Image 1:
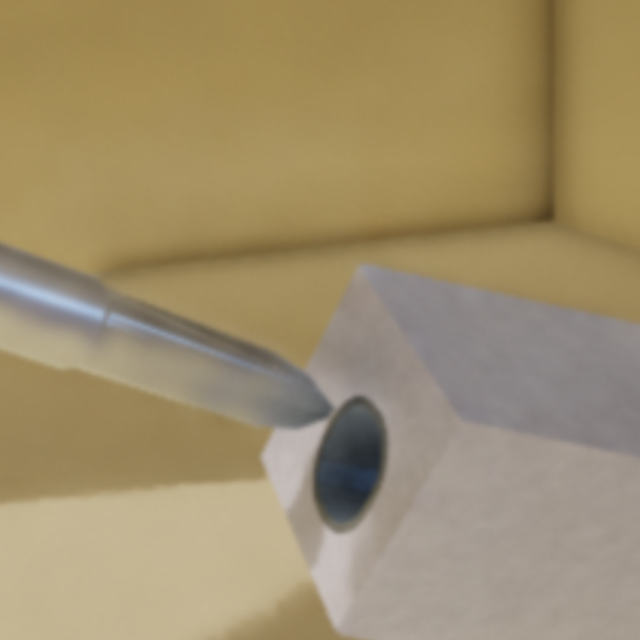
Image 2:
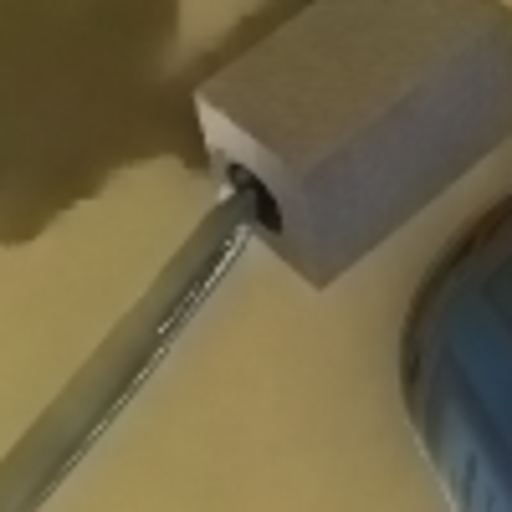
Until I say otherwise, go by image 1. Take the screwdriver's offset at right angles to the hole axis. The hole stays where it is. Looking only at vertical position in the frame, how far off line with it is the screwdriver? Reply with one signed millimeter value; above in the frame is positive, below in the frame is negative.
+4 mm

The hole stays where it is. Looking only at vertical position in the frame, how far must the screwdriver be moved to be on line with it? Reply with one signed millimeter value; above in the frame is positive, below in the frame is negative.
-4 mm

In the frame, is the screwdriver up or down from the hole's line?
It's up from the line in the frame.

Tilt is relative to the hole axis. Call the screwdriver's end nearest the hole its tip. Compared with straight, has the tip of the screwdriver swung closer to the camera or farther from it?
farther

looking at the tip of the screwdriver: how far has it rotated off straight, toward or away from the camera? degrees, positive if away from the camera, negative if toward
+12°

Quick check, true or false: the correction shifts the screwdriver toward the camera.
True

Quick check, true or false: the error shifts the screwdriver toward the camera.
False

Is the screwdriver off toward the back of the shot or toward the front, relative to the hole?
Toward the back

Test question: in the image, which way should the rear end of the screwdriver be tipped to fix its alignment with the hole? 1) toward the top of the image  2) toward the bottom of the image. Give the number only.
2

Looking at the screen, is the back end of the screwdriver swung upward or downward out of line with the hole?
upward

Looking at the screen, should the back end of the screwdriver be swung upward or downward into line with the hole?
downward
